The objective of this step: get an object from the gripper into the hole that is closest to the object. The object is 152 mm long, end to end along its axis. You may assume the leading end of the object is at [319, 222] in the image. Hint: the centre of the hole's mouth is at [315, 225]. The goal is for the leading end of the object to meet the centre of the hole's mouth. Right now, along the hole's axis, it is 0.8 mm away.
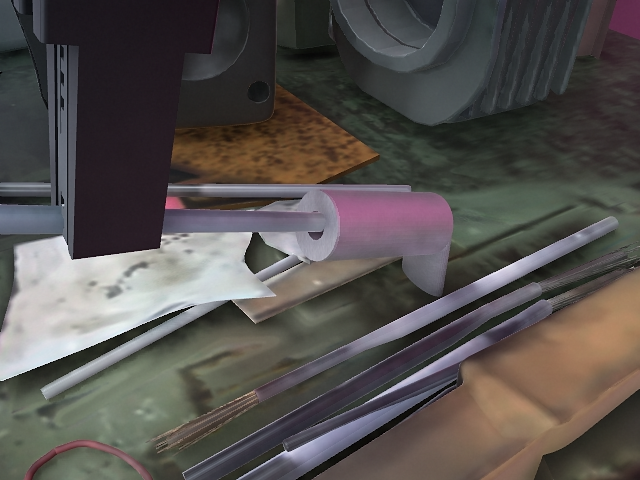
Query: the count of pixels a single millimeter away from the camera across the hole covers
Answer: 2.4
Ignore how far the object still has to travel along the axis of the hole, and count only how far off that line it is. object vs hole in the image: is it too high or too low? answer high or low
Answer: high
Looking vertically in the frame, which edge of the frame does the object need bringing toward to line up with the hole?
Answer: The bottom edge
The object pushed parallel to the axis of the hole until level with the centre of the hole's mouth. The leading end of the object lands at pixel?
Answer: [322, 221]
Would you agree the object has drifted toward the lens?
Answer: Yes
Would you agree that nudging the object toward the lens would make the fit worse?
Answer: Yes
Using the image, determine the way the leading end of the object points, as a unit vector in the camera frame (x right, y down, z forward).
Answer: [0.79, -0.02, 0.61]
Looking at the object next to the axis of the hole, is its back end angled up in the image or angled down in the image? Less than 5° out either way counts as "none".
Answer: none
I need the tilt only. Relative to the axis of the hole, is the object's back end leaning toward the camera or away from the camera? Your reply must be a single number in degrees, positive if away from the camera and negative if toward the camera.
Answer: -1
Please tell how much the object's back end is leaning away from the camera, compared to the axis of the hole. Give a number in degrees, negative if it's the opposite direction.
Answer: -1
